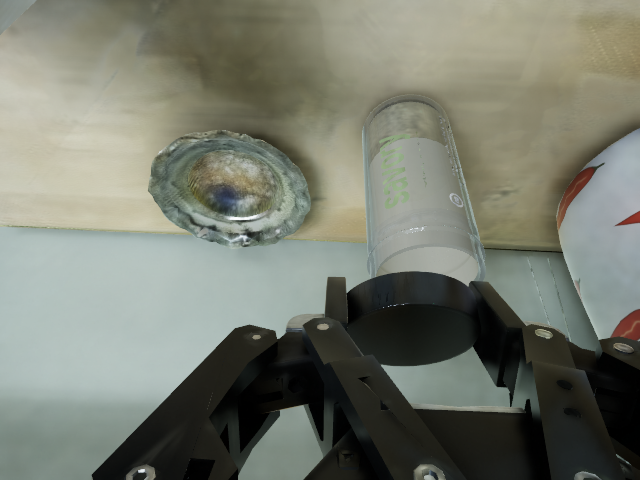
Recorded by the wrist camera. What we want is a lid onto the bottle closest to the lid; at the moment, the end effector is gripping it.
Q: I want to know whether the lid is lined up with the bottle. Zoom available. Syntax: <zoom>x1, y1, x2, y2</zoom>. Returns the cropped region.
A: <zoom>320, 180, 580, 440</zoom>
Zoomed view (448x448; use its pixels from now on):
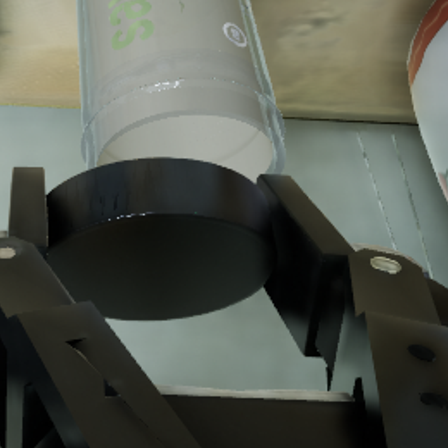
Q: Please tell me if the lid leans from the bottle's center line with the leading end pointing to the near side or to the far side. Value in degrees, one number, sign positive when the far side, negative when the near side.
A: -0.6
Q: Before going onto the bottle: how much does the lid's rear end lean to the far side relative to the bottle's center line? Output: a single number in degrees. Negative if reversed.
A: 0.6
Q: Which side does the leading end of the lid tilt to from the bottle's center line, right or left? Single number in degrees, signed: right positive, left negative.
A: -0.2
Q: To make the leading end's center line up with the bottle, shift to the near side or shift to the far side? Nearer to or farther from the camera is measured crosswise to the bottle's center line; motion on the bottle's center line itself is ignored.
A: Far side
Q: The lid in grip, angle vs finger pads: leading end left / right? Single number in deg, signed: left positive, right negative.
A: 0.5
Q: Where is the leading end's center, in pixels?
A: [148, 221]
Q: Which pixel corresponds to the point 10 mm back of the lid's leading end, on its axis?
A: [152, 263]
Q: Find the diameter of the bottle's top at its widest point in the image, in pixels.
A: 201 px
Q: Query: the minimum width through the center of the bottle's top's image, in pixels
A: 109 px
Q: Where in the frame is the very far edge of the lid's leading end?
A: [156, 272]
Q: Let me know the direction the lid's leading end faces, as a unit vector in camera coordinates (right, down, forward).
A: [0.03, -0.78, 0.63]
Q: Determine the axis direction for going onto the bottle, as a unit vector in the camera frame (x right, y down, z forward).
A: [0.03, -0.77, 0.64]
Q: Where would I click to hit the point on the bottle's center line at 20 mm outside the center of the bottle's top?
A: [195, 245]
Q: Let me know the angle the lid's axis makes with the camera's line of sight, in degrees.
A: 60.5°
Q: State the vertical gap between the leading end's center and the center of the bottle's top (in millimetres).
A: 15 mm
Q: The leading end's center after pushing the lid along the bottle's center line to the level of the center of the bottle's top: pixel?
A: [141, 164]
